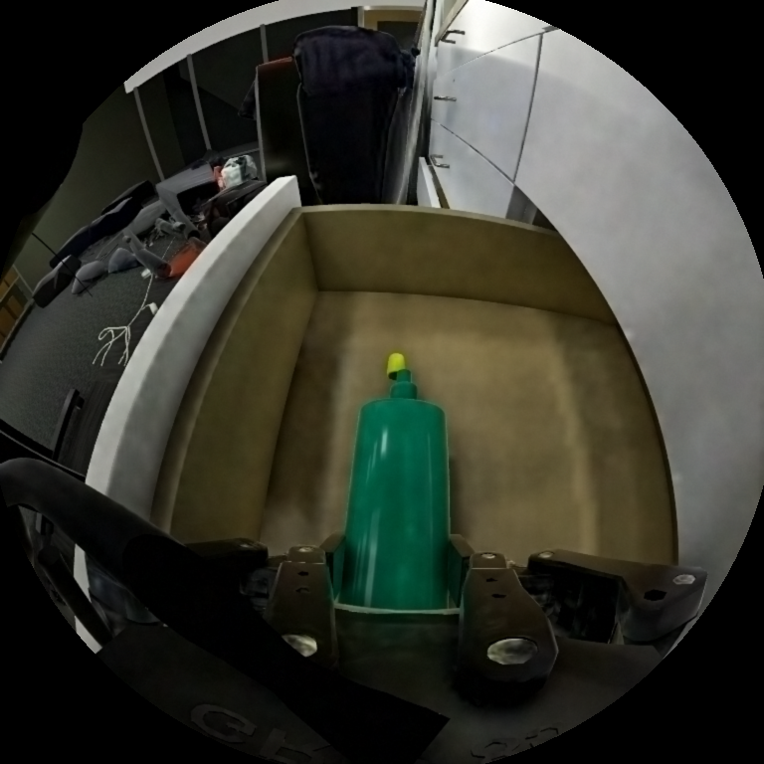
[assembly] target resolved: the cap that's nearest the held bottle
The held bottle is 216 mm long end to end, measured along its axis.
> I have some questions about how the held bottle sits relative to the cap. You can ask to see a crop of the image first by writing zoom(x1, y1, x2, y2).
zoom(360, 320, 460, 420)
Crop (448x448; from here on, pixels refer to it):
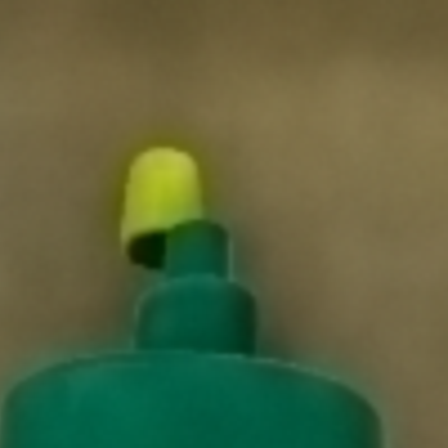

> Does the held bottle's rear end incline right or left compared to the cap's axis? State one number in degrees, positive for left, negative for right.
+0.7

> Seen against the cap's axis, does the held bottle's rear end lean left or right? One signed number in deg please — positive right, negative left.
-0.7

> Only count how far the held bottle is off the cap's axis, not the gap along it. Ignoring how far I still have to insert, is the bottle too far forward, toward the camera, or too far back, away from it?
It's too far forward.

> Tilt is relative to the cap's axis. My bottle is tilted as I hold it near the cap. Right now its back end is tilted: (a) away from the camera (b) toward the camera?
b

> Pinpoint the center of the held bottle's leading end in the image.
(198, 240)

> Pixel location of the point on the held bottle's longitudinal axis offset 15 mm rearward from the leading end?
(196, 333)

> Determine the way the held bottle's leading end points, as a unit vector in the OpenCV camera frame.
[0.06, -0.80, 0.60]

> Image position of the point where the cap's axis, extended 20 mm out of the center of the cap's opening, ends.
(159, 380)

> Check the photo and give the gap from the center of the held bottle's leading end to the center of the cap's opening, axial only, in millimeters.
3

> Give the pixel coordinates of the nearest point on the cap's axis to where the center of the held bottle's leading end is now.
(162, 271)

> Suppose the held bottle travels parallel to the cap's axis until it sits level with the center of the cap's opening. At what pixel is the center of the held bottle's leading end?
(198, 219)

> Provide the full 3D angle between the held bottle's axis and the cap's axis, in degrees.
6.9
